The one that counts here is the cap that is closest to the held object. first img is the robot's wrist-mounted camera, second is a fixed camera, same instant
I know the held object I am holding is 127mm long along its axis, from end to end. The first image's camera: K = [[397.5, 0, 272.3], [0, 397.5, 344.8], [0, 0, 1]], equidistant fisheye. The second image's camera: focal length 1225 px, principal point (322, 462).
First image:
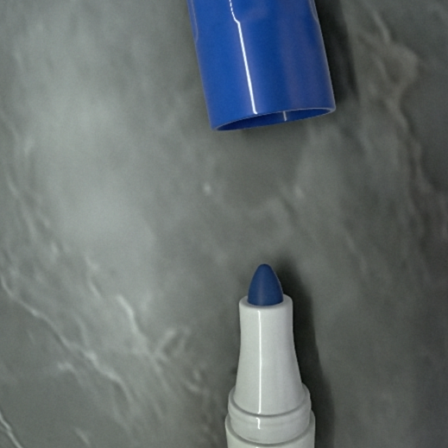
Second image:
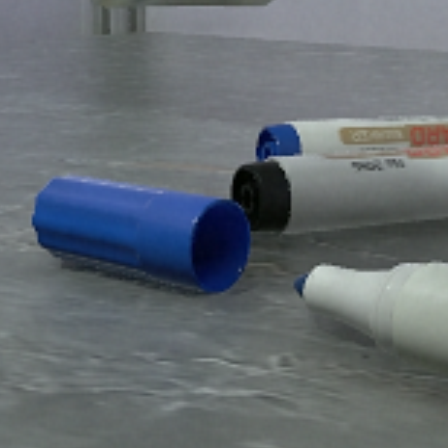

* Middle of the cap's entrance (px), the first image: (273, 119)
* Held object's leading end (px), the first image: (264, 263)
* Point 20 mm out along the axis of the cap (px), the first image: (301, 283)
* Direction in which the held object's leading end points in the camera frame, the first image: [-0.03, -0.90, -0.44]
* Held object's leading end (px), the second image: (295, 283)
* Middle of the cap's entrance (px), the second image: (220, 246)
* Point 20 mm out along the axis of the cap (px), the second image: (330, 267)
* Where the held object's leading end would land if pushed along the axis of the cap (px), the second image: (202, 264)
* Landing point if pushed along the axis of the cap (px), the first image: (238, 127)
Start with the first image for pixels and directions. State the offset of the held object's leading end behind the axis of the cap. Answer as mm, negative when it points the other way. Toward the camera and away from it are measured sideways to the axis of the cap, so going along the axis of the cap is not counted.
2.1
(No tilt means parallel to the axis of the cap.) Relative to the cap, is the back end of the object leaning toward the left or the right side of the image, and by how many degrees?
Toward the left side, 8.3 degrees
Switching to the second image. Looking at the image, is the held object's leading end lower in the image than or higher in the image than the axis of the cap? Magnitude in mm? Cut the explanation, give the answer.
Lower, 3.0 mm
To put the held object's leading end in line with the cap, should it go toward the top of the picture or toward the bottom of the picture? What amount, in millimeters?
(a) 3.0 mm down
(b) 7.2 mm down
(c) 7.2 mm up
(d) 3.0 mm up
d
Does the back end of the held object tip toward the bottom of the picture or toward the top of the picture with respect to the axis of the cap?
Down
